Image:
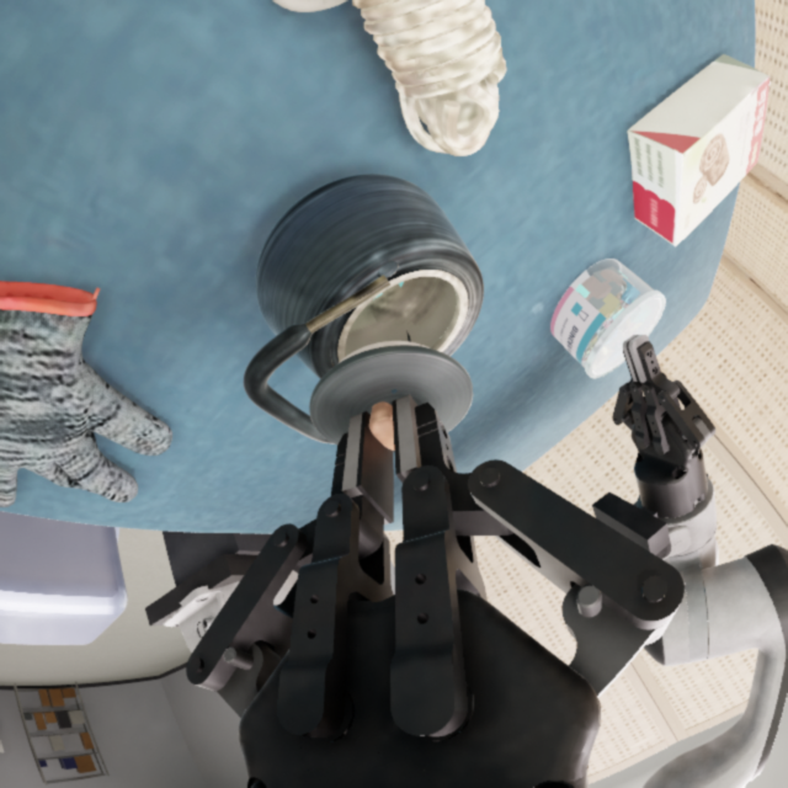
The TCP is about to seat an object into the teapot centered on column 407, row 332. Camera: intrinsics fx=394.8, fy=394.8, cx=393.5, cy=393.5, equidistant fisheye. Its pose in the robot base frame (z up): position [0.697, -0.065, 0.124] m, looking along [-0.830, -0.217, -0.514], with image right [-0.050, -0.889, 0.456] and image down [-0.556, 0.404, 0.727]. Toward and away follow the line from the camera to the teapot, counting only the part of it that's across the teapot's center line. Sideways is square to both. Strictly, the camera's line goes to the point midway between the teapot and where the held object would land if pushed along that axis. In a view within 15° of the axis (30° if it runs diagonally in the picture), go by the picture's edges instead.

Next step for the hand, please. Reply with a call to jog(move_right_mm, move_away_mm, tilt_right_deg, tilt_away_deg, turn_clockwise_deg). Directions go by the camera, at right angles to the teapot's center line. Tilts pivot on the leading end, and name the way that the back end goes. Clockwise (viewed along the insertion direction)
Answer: jog(17.8, -3.4, 16, 11, 0)

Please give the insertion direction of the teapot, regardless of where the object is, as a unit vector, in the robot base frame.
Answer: [0.00, 0.00, -1.00]

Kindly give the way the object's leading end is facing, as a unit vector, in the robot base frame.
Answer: [-0.08, -0.32, -0.94]

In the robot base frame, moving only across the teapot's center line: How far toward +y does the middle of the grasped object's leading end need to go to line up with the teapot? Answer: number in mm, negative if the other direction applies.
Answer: -15.8

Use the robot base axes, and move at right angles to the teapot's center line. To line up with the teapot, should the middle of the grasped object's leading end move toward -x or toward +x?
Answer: +x

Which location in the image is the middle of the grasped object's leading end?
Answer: x=388, y=385

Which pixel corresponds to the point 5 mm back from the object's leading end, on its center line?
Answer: x=390, y=395

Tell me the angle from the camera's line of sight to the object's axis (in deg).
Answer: 50 degrees

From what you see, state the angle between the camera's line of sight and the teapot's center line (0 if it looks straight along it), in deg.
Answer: 53 degrees

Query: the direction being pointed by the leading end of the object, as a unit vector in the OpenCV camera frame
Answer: [-0.14, -0.77, 0.62]

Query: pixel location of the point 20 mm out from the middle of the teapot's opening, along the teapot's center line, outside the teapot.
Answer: x=432, y=366

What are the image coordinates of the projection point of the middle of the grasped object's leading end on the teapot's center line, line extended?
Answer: x=424, y=355
